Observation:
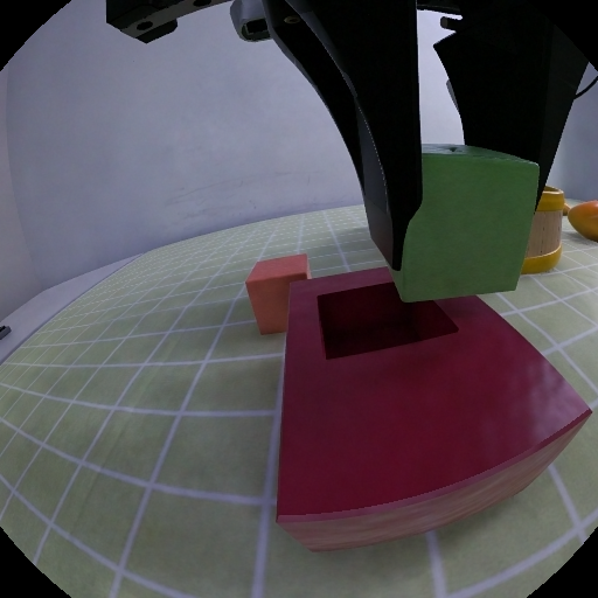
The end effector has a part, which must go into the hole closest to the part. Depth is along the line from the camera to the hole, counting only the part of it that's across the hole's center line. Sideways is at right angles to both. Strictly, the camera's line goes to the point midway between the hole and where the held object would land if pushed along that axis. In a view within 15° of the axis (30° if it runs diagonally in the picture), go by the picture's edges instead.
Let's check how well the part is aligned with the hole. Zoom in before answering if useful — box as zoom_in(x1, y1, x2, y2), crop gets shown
zoom_in(248, 90, 598, 440)
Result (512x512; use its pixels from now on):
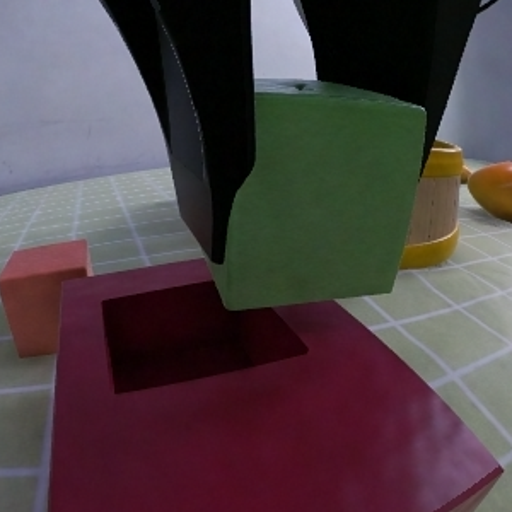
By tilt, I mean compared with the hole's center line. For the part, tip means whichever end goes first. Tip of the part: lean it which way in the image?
Right
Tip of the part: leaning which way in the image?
Left
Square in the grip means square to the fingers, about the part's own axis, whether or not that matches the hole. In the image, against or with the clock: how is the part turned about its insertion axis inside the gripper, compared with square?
with the clock
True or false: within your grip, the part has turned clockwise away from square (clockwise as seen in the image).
True
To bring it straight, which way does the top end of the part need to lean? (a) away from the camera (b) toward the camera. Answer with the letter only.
a
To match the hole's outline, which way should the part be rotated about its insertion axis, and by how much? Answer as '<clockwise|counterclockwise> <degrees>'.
counterclockwise 6
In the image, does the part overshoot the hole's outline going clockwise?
Yes.
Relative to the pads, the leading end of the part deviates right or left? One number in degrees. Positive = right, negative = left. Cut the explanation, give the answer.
0
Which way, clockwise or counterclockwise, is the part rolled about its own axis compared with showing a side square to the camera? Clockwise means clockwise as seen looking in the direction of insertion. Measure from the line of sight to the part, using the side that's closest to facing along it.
counterclockwise
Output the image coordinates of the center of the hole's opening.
(191, 322)
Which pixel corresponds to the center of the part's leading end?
(284, 253)
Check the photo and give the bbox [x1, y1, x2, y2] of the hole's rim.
[98, 275, 313, 394]
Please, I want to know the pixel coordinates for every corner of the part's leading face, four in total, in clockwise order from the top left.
(188, 225), (318, 218), (395, 294), (225, 311)
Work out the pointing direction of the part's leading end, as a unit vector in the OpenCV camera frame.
[0.16, 0.81, 0.56]
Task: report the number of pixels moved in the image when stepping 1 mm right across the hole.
4.6
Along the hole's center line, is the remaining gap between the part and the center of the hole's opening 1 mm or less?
no
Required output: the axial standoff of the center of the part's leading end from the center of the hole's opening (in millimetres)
13.4
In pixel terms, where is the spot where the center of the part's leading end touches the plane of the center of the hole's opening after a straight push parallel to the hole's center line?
(281, 310)
